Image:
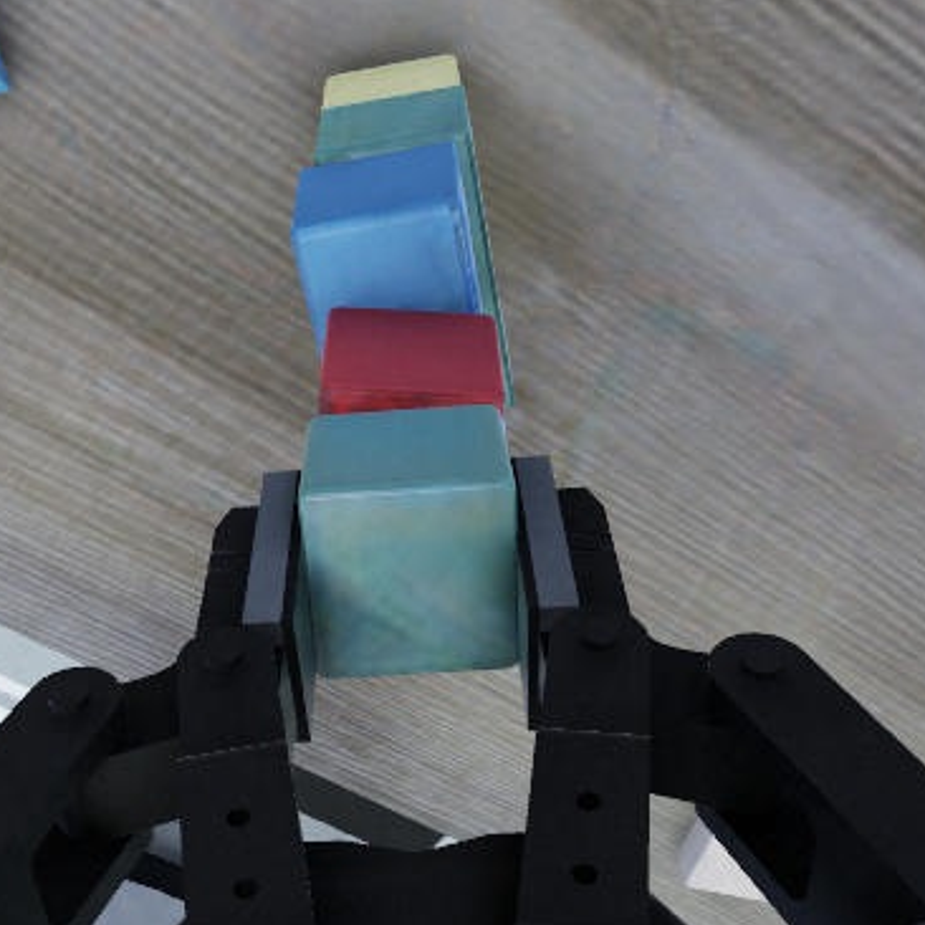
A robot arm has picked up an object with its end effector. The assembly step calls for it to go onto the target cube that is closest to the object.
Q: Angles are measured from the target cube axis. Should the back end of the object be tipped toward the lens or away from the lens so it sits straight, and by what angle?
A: Away from the lens, 8.2°

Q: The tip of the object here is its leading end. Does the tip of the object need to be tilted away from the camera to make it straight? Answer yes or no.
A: no

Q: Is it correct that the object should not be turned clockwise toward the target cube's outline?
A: No

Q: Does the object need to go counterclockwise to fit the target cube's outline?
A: No

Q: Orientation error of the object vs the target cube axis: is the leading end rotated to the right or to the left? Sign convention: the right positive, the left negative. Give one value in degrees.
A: -0.2
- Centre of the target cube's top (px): x=406, y=469
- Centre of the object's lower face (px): x=408, y=497
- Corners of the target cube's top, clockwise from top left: x=321, y=385, x=504, y=395, x=485, y=546, x=315, y=537
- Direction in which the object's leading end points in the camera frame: [0.02, -0.44, 0.90]
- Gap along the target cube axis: 7.8 mm
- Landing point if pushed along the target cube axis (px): x=408, y=470
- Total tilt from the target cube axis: 8.2°
